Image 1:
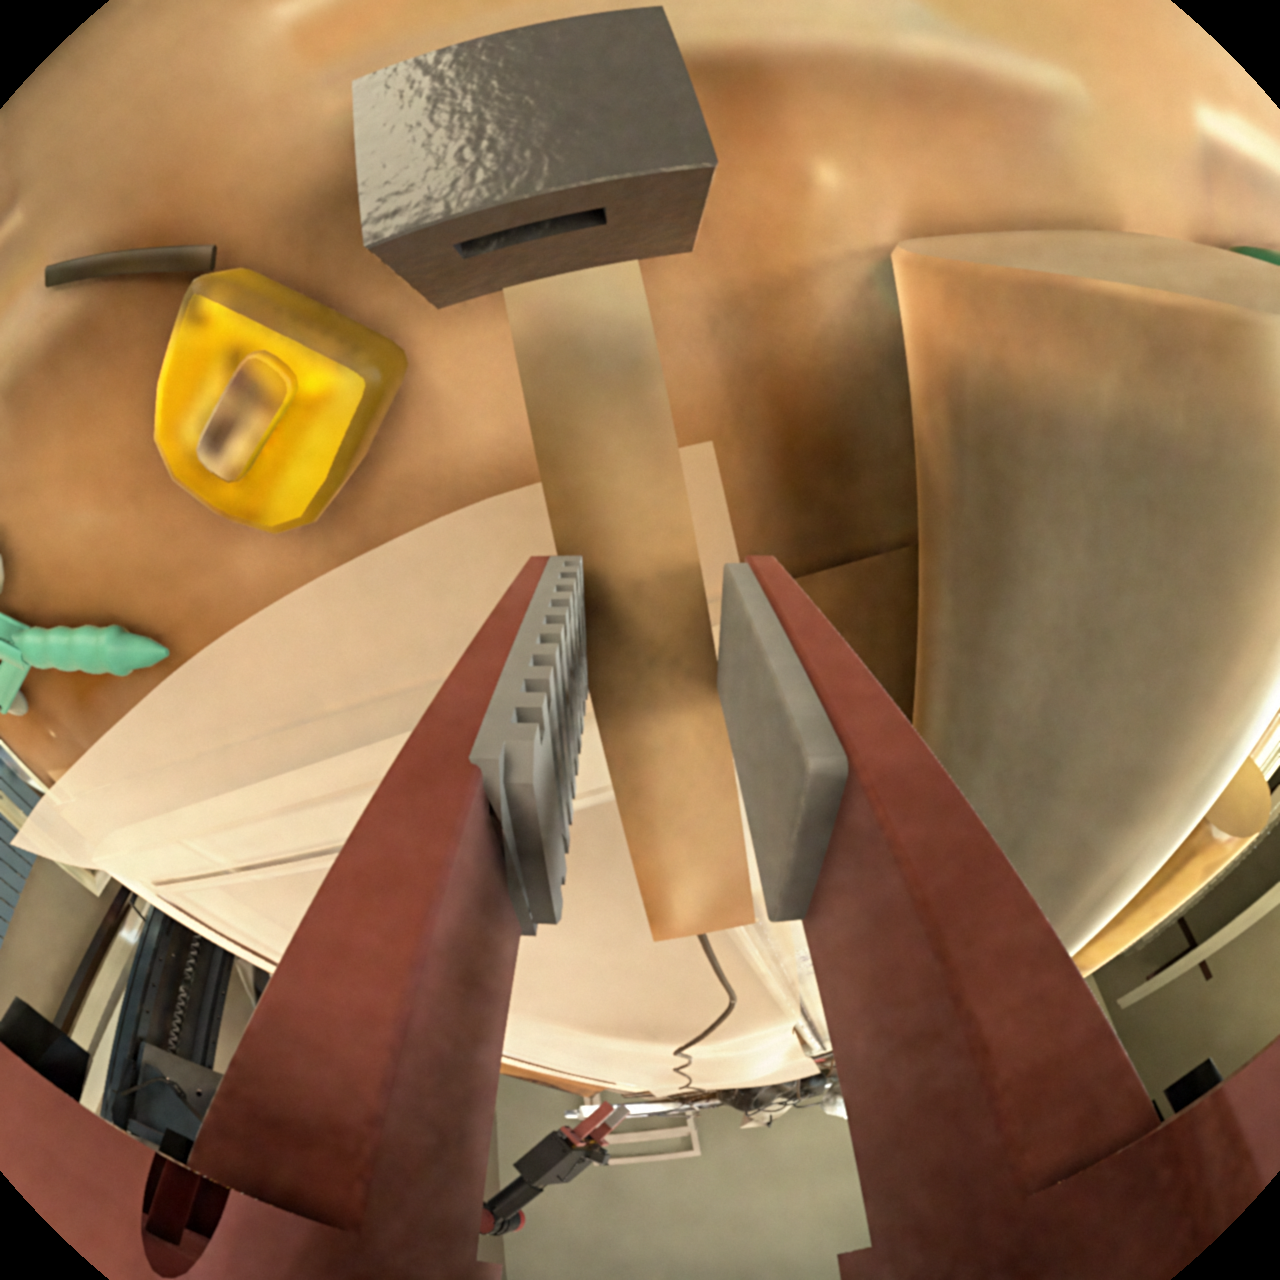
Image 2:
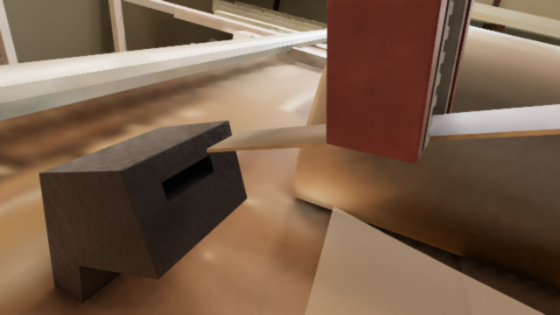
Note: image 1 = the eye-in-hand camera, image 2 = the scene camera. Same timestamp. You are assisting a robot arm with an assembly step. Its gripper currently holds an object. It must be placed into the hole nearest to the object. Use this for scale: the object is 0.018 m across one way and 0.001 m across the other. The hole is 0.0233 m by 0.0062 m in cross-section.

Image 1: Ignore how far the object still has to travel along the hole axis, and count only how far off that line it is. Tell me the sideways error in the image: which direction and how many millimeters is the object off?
Right, 4.1 mm

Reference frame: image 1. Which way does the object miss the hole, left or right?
right

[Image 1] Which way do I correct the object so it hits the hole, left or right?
left

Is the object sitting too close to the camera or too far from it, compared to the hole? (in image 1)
Too close
